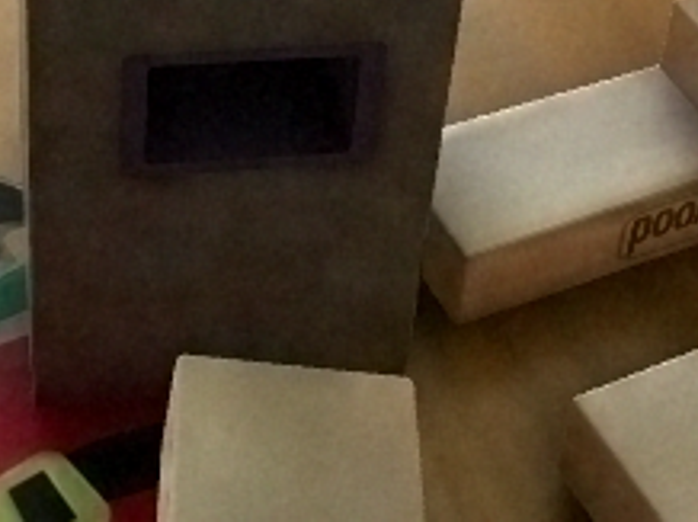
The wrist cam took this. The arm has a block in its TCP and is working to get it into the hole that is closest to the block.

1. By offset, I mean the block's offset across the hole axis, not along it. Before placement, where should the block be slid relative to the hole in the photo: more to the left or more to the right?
It should be slid more to the right.
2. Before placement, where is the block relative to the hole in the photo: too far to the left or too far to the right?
It's too far to the left.
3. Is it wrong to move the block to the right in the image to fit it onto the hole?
No
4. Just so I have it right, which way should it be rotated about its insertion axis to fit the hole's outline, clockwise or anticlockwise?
Anticlockwise
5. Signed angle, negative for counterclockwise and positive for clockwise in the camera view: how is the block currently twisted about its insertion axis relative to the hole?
5°
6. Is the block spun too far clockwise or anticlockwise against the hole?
clockwise
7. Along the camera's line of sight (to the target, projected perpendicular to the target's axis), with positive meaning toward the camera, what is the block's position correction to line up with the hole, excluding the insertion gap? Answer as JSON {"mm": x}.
{"mm": 5.1}
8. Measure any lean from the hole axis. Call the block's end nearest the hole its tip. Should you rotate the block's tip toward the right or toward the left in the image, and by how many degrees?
Toward the left, 9°
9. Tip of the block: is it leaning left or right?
Right.
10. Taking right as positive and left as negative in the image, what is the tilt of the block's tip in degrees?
9°
